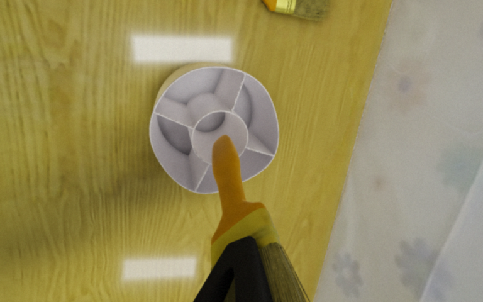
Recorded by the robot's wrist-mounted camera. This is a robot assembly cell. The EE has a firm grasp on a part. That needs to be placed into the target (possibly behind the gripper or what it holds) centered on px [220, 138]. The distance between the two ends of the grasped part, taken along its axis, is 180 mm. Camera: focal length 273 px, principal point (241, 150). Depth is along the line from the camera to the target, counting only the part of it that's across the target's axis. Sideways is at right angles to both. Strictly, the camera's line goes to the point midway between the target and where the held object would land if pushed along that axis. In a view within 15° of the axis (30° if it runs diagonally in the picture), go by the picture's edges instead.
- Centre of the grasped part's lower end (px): (220, 139)
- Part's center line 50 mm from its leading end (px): (226, 167)
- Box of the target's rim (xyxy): [192, 111, 246, 164]
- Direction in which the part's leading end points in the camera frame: [-0.15, -0.44, 0.89]
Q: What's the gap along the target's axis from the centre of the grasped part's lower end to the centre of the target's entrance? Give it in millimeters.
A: Hard to tell at this size: about 0 to 16 mm. A closer look would help.
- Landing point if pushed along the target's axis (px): (220, 138)
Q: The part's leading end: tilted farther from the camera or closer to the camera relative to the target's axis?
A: Closer
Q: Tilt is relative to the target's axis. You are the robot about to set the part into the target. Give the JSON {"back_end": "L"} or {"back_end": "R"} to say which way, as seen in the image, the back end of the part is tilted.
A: {"back_end": "L"}
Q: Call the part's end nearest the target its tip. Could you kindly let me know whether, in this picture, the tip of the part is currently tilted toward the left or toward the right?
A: The tip is tilted toward the right.
